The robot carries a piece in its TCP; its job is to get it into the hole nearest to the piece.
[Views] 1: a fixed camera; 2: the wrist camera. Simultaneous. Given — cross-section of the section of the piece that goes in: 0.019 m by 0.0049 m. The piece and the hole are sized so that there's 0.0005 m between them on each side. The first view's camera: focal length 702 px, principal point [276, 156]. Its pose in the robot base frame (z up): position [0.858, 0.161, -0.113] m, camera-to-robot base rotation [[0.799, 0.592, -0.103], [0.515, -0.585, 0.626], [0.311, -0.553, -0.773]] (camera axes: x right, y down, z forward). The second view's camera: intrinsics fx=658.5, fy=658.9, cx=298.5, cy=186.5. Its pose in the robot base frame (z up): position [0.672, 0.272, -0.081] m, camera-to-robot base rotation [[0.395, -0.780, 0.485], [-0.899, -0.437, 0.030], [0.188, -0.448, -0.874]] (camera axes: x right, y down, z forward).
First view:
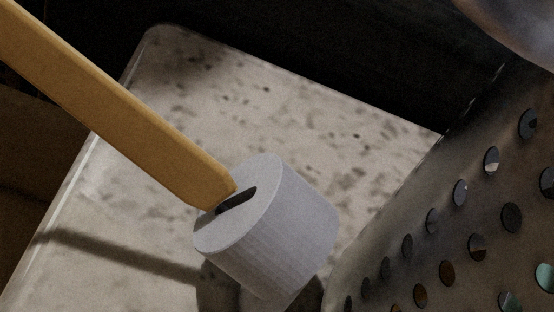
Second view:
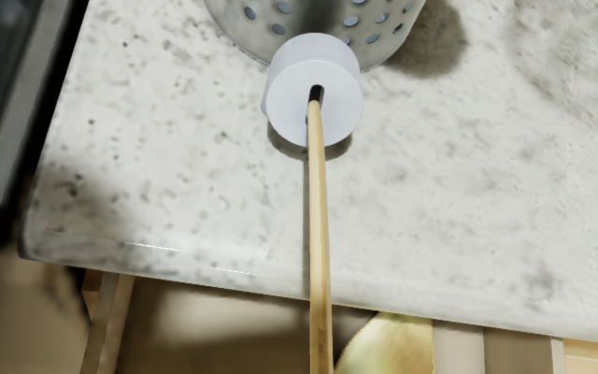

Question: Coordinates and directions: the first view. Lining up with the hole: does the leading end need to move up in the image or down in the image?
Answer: Up
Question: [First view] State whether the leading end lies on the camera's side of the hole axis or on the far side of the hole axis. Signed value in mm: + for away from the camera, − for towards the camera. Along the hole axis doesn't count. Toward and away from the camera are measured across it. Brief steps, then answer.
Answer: The first view: leading end at [223, 200], hole at [235, 200]
The second view: leading end at [315, 115], hole at [314, 106]
Let g be the gap along the axis, d the offset away from the first view's camera, and s the offset downward in the first view
s ≈ 2.3 mm
In the first view it looks 3.2 mm out along the axis: 0.91 g + 0.42 d = 3.2
In the second view it looks 0.5 mm across the axis (right is positive): -0.79 d + 0.62 s = 0.5
Solving: g = 3.0 mm, d = 1.2 mm
Final answer: 1.2
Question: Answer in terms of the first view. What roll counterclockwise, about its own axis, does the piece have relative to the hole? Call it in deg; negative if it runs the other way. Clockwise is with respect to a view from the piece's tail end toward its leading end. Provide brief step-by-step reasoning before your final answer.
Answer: Across its leading end, its midline runs from [207, 211] to [239, 188]
Matched to the hole, that would run from [208, 207] to [238, 192]
So it's rolled about 16° counterclockwise
Final answer: 16
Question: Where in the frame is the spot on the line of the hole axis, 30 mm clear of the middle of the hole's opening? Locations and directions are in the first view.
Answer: [167, 144]
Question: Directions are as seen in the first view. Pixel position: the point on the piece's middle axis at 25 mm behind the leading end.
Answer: [166, 153]
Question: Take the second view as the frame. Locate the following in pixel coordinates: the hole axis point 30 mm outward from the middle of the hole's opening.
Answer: [314, 143]
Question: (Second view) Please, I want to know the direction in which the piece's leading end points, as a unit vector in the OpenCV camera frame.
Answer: [0.02, -0.58, 0.82]
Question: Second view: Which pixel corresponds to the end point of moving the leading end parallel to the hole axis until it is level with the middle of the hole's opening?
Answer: [315, 111]
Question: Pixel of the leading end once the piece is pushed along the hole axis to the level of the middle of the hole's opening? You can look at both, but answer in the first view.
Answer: [229, 205]
